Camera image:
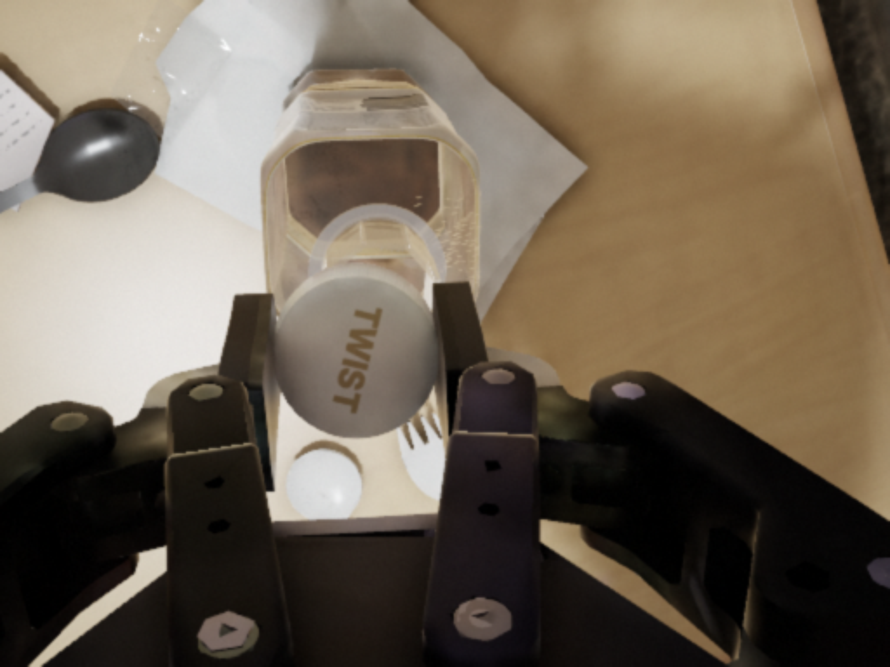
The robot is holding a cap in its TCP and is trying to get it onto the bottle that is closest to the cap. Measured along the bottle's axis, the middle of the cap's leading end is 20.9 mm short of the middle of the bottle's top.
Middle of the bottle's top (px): (382, 298)
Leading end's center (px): (356, 342)
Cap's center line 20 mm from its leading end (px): (355, 356)
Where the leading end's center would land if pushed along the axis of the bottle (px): (354, 309)
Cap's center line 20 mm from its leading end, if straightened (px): (358, 382)
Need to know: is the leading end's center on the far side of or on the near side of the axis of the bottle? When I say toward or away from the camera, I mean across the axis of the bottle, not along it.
Far side
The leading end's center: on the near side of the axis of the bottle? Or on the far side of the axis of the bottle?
Far side
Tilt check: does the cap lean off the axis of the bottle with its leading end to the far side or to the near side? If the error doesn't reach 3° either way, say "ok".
Far side
